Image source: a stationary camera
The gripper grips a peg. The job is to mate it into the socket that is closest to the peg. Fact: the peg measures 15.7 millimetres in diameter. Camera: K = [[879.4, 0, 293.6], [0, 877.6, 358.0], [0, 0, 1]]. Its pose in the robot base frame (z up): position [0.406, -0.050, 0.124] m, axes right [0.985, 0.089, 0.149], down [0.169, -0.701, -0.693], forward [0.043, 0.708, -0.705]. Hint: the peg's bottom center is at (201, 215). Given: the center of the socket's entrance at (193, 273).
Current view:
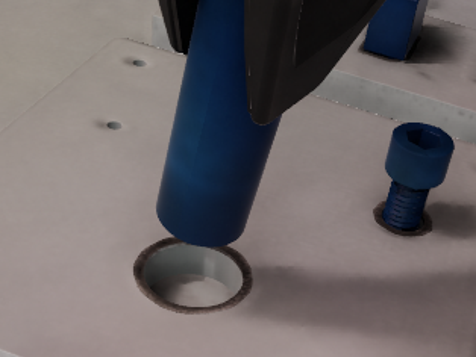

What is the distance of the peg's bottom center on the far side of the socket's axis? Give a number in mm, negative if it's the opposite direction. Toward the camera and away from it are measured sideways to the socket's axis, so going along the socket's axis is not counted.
-3.1
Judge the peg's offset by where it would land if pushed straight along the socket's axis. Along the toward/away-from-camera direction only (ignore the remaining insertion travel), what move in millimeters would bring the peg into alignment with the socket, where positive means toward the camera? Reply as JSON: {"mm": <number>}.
{"mm": -3.1}
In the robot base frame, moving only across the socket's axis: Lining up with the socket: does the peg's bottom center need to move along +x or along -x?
-x
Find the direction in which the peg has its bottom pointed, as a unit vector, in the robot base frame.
[-0.14, 0.11, -0.98]
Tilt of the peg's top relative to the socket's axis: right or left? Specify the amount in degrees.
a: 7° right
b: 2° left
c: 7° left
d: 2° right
a
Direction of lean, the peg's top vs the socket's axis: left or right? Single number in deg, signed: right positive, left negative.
7
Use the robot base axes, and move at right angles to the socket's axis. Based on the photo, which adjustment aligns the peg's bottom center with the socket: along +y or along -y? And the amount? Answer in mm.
3.1 mm +y
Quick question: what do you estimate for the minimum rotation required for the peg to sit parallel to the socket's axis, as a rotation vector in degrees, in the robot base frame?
[-6, -8, 0]
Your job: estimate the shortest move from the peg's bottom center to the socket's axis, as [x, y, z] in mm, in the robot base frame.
[-0.7, 3.1, 0.0]
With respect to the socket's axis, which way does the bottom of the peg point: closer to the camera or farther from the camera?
Farther
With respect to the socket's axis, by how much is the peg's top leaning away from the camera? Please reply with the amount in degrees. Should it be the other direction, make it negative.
-7
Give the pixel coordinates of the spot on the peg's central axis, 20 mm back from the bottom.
(225, 124)
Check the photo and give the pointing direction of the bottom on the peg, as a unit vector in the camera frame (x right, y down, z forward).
[-0.27, 0.58, 0.77]
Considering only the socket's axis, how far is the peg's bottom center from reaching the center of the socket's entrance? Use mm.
15.9 mm
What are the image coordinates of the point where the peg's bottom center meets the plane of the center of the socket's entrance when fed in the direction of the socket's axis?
(194, 284)
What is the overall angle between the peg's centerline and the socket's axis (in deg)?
10
